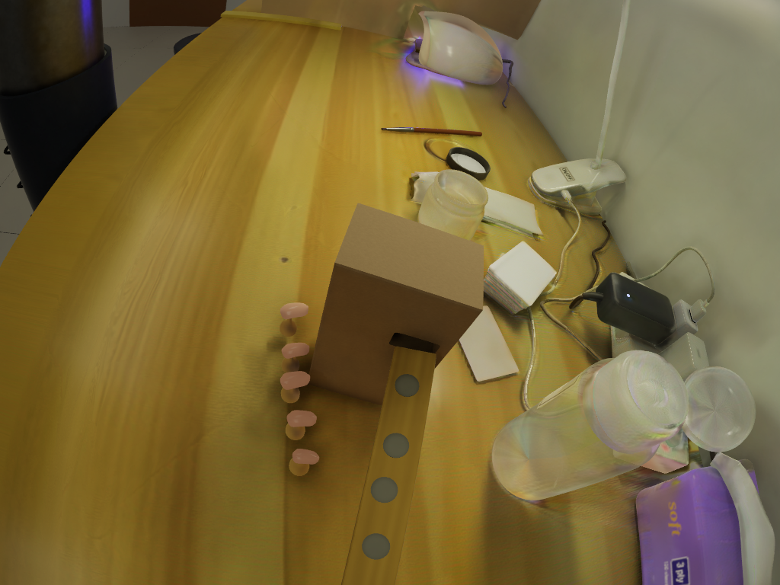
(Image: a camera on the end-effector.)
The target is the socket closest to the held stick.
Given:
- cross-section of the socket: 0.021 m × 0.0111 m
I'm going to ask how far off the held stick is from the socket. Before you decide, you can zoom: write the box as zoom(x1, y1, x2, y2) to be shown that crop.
zoom(270, 280, 520, 530)
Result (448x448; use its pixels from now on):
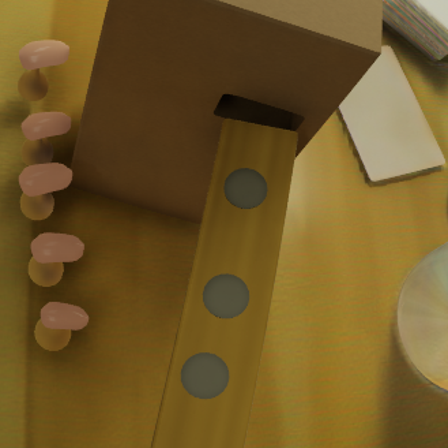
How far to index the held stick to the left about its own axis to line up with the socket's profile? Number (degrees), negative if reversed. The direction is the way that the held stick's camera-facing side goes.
-12
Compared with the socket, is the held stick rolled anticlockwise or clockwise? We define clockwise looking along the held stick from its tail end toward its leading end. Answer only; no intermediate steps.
Anticlockwise
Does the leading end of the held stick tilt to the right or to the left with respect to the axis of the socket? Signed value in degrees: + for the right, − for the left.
1
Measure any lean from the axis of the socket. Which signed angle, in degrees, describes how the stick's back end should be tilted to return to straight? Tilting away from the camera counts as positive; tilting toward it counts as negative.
-4°
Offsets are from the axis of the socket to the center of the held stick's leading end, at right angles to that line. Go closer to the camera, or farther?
Farther.
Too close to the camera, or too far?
Too close.
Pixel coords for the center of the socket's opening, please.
[258, 115]
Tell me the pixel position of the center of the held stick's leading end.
[259, 130]
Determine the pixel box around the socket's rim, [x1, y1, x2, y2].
[212, 91, 306, 137]
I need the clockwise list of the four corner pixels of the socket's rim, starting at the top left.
[224, 91], [306, 116], [290, 137], [212, 114]
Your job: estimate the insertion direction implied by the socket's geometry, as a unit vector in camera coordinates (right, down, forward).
[0.17, -0.75, 0.64]
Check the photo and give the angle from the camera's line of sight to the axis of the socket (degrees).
57
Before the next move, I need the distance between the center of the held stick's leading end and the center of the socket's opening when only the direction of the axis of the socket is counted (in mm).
5
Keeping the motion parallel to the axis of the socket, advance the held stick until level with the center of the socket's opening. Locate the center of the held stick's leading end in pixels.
[262, 112]
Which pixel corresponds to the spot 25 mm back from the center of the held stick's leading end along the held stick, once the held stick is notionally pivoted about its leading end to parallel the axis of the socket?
[244, 225]
